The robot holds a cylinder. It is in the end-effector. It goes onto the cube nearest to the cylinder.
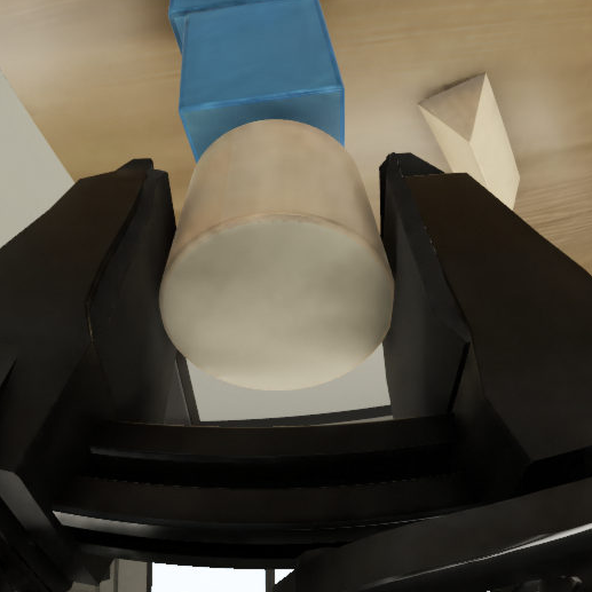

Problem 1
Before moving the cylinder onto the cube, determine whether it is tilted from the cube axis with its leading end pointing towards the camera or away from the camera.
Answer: Away

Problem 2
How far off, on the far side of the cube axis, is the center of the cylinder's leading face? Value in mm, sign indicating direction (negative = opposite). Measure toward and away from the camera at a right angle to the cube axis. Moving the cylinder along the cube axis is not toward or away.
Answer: -2.6

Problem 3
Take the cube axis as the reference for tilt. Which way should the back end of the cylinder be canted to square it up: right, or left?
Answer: It should be canted right.

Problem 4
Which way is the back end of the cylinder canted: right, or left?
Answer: It's canted left.

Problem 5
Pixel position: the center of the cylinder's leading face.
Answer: (276, 199)

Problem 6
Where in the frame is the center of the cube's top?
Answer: (269, 150)

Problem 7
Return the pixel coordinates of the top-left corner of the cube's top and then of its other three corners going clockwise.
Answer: (174, 108), (345, 86), (345, 184), (207, 200)

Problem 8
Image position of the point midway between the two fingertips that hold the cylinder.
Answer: (276, 228)

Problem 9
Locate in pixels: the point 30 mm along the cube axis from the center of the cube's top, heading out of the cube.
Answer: (280, 300)

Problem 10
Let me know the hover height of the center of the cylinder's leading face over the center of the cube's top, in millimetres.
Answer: 12.8

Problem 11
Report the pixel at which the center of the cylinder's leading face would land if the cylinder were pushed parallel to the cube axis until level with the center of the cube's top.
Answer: (271, 141)
